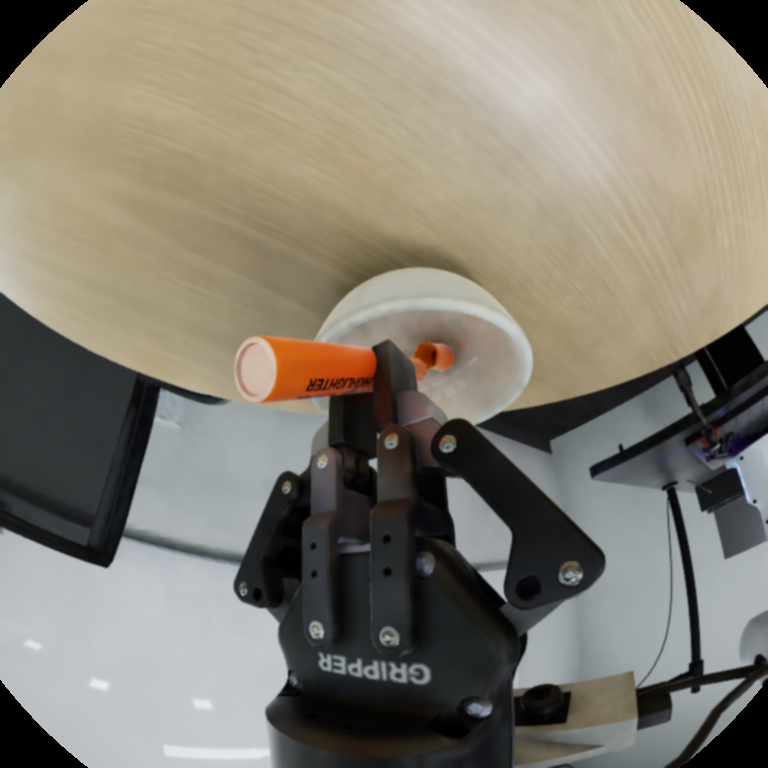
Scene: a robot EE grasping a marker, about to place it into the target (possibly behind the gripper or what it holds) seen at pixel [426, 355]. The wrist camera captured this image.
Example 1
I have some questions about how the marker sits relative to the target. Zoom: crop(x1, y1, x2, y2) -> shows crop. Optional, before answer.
crop(380, 340, 480, 440)
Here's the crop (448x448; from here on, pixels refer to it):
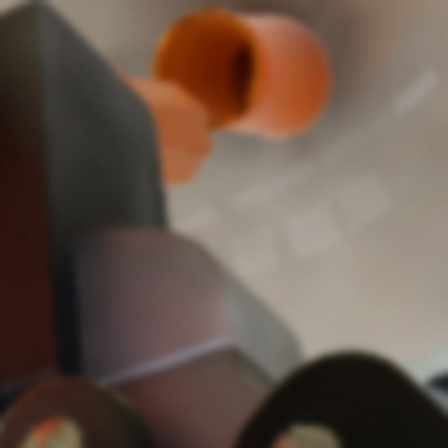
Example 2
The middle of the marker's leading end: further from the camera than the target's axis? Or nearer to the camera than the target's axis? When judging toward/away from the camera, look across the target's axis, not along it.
Nearer
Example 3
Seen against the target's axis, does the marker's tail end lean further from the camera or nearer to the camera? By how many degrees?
Hard to tell from this view: somewhere between 10.0° nearer and 20.0° further. A closer look or another angle would help.
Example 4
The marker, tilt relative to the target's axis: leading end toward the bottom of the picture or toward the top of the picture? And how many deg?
Can't tell exactly from this view: probably between 6.0° up and 25.0° down. I'd look again from closer, or from another side.
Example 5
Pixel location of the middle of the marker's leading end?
(161, 136)
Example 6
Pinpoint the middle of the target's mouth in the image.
(206, 69)
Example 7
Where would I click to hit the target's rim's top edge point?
(209, 17)
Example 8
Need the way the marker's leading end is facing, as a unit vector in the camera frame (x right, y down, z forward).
[0.45, -0.03, 0.89]
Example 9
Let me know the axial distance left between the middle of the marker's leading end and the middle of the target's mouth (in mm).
28.7
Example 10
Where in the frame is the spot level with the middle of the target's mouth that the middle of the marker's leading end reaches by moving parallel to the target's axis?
(248, 136)
